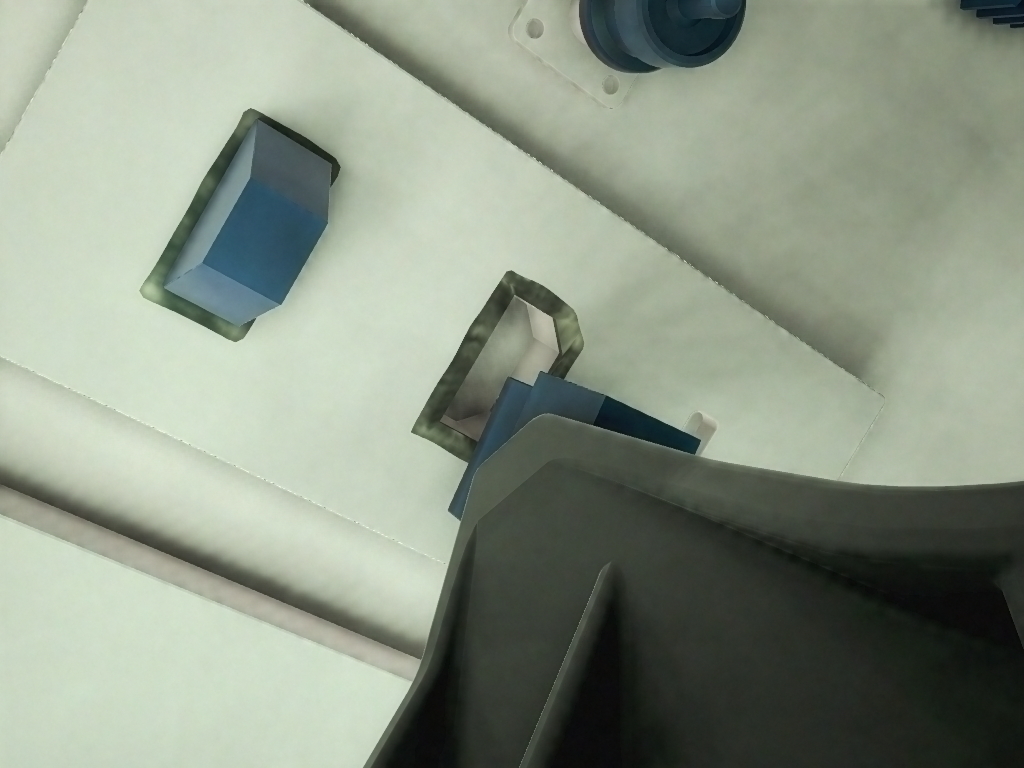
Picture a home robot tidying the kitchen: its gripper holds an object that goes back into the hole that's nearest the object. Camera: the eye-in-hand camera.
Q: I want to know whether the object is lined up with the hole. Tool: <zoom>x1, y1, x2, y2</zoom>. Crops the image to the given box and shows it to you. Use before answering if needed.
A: <zoom>140, 210, 630, 700</zoom>
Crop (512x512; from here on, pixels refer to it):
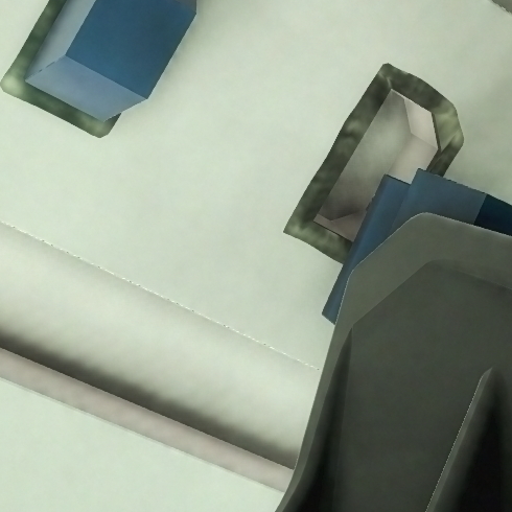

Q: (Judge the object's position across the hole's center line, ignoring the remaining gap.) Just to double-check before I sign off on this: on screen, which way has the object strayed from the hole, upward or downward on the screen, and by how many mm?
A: Downward, 7.5 mm

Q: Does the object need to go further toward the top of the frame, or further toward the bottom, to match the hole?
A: Further toward the top

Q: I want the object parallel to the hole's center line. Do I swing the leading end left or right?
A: right

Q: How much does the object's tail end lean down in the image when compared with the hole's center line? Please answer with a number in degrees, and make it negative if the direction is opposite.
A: -5

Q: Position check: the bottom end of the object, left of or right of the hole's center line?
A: left

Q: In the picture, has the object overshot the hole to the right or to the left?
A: It has overshot to the left.
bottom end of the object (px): (385, 257)
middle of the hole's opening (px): (385, 174)
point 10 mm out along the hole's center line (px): (415, 195)
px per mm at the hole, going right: 7.8
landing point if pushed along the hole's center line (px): (361, 235)
